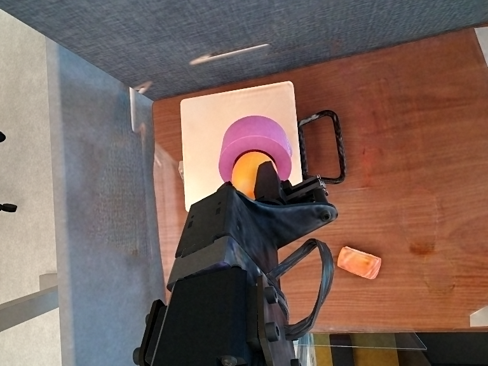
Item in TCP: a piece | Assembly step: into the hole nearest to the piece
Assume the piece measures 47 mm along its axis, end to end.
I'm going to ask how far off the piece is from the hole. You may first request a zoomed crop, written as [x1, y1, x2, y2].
[180, 100, 300, 220]
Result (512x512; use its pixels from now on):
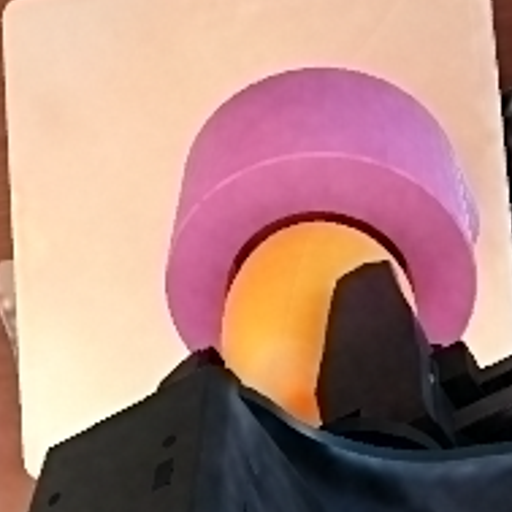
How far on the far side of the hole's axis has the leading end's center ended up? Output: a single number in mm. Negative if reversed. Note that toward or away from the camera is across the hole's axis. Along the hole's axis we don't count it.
0.1
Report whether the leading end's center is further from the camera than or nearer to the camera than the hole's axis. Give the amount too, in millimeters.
further, 0.1 mm
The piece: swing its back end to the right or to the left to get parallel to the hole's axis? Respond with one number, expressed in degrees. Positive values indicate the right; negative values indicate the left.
8
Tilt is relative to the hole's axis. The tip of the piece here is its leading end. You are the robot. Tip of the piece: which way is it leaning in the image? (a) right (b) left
a
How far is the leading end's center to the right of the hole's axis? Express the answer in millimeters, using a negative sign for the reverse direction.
0.7
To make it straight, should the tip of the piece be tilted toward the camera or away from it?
The tip should be tilted 18° toward the camera.
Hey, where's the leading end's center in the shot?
(324, 311)
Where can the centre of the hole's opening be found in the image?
(320, 293)
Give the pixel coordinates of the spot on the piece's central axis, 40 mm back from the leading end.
(292, 380)
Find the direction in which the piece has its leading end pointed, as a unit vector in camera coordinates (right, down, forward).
[0.17, -0.32, 0.93]
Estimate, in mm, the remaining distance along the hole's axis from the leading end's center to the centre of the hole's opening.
6.3 mm
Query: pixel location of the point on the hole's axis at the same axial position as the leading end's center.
(320, 311)
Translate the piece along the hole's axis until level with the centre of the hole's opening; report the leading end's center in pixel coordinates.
(324, 293)
